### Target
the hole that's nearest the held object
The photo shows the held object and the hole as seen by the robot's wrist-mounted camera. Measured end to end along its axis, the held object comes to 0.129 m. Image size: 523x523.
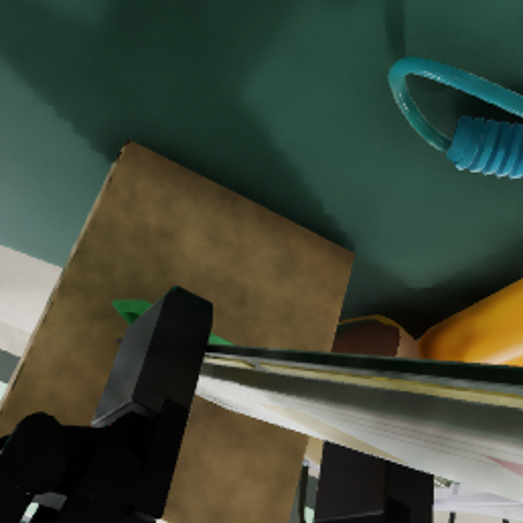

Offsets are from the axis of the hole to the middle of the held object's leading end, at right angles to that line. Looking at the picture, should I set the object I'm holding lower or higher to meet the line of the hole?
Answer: higher
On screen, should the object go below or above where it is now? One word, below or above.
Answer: above
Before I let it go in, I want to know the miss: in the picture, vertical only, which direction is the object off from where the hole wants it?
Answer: Down
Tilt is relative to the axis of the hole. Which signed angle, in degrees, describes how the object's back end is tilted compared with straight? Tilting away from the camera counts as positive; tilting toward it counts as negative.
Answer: -6.0°
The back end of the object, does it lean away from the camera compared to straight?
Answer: No
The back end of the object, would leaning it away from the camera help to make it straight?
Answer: Yes
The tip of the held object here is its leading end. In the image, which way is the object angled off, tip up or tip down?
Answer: Tip up
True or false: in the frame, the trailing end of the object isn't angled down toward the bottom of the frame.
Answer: False
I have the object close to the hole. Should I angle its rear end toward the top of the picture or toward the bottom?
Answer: Top
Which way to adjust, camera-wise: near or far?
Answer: Far.
